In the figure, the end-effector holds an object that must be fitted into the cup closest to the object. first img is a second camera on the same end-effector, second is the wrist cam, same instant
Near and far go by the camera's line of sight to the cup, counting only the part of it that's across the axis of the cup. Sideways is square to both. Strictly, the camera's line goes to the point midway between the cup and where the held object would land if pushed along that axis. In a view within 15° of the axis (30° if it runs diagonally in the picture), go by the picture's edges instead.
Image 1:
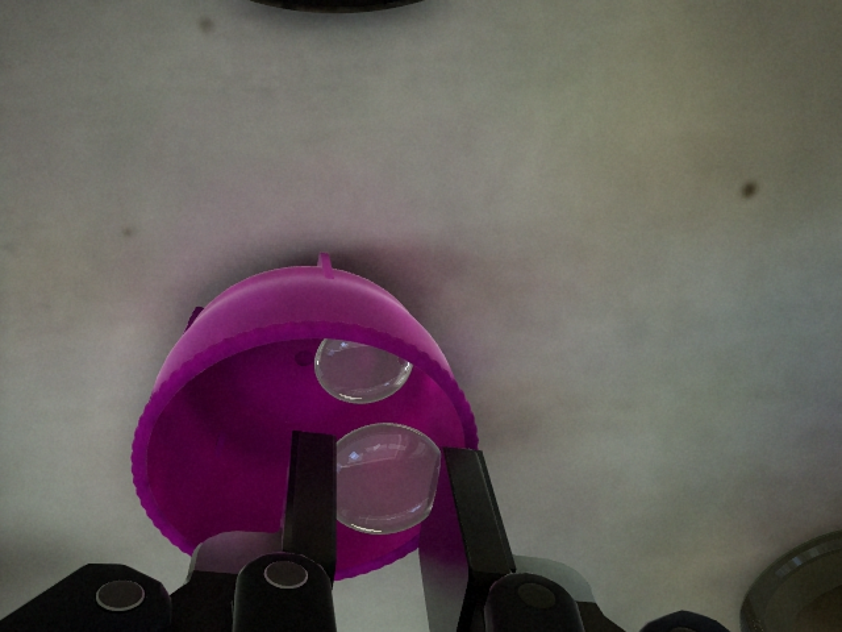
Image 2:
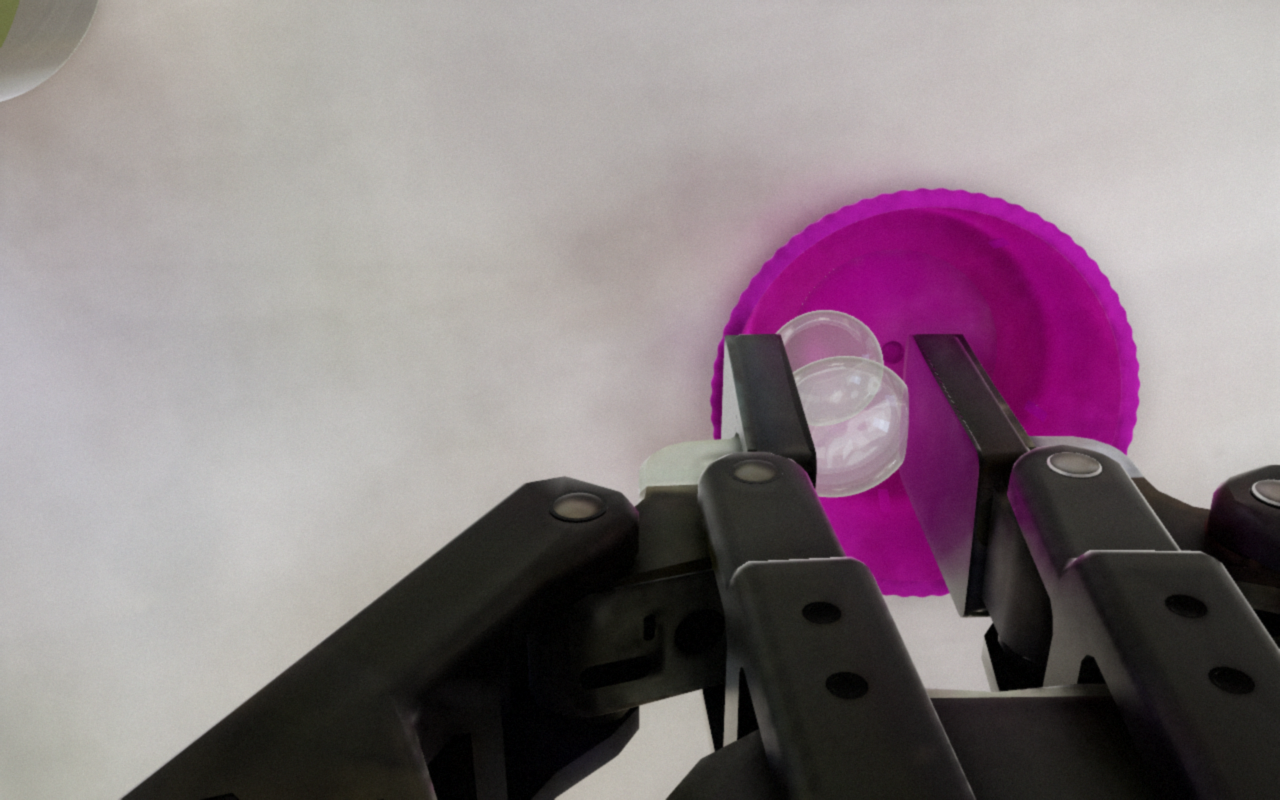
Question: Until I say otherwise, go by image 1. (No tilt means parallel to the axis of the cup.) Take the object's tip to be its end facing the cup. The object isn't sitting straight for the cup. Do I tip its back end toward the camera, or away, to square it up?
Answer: Away

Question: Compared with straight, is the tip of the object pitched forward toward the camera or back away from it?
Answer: The tip is pitched back away from the camera.

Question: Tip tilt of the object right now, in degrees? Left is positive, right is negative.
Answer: -2°

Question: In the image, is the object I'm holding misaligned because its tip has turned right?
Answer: Yes

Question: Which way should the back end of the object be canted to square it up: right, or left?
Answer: It should be canted right.

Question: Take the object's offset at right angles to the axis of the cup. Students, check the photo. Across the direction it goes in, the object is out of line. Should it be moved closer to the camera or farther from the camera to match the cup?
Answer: Closer

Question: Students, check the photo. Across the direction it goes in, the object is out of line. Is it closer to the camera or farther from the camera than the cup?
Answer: Farther

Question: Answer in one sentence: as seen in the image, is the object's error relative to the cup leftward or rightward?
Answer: Its error is rightward.
